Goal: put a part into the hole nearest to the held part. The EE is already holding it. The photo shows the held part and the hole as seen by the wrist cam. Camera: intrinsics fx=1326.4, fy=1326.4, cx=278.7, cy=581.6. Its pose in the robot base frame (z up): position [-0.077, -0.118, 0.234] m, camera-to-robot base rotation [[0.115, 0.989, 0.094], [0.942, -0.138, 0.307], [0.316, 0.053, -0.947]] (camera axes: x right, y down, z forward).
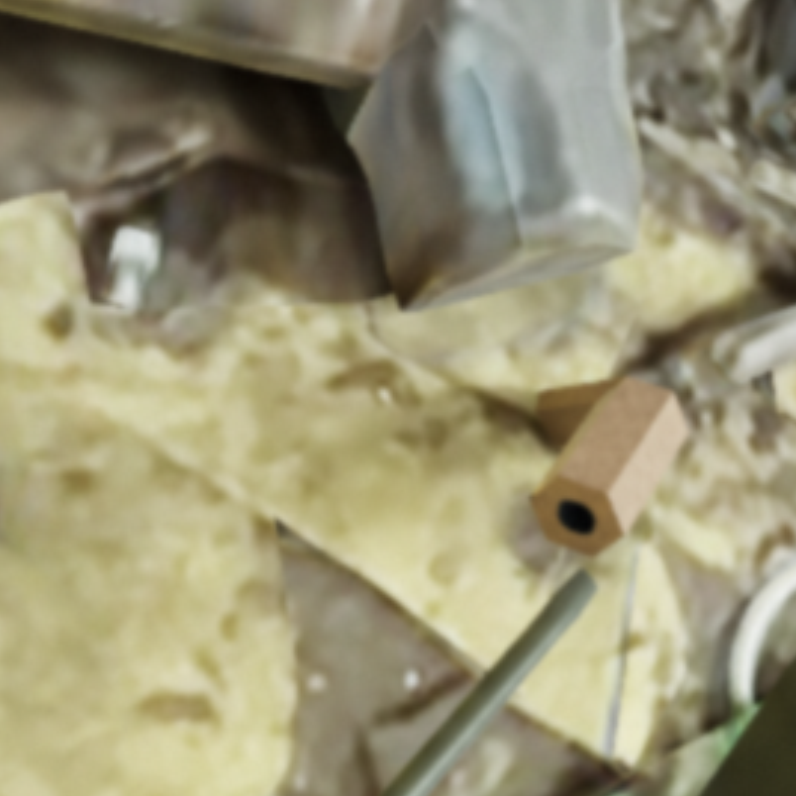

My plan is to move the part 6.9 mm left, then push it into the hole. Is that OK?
Not yet. Tilt the part's rear end 6.2° right, pivoting on its leading end. Then make that move, and push it straight in.
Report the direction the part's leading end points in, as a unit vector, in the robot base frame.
[-0.41, 0.82, -0.39]
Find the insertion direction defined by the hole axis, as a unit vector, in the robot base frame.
[-0.50, 0.76, -0.43]
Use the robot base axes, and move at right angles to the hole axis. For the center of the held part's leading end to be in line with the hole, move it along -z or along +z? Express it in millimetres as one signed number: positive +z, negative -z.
-2.8
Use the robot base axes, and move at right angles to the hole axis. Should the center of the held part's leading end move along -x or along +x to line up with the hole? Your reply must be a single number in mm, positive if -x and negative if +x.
4.5
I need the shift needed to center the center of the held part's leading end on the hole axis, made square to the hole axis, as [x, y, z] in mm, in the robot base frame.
[-4.5, -4.5, -2.8]
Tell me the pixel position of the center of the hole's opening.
(576,517)
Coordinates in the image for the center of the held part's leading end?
(589,578)
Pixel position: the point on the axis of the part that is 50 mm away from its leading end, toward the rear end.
(416,779)
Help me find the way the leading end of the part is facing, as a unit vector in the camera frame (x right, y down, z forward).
[0.60, -0.54, 0.59]
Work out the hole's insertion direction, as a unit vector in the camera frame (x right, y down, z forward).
[0.52, -0.62, 0.59]
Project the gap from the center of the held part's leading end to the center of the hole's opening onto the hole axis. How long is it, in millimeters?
9.5 mm
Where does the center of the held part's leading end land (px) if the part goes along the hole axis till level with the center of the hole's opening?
(612,541)
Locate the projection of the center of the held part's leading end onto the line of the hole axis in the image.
(552,553)
